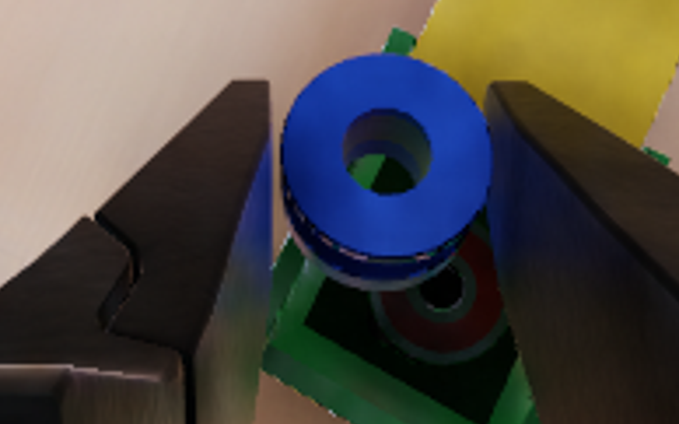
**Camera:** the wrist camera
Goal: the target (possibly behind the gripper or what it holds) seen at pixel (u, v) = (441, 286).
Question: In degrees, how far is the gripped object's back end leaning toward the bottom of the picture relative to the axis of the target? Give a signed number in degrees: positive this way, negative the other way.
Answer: -13
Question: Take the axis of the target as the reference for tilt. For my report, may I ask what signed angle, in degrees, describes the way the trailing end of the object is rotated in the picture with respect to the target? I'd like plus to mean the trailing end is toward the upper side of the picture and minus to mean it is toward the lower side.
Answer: +13°
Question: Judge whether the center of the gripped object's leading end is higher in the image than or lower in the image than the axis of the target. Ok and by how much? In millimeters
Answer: 10.2 mm higher
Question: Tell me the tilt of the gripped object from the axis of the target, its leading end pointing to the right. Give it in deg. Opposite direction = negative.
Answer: -8
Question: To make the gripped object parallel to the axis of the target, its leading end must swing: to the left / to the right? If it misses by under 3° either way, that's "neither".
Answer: right
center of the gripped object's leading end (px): x=376, y=193
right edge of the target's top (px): x=516, y=286
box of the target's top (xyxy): [366, 210, 516, 365]
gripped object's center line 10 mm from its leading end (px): x=383, y=163
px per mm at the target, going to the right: 7.9
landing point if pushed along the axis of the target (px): x=391, y=205
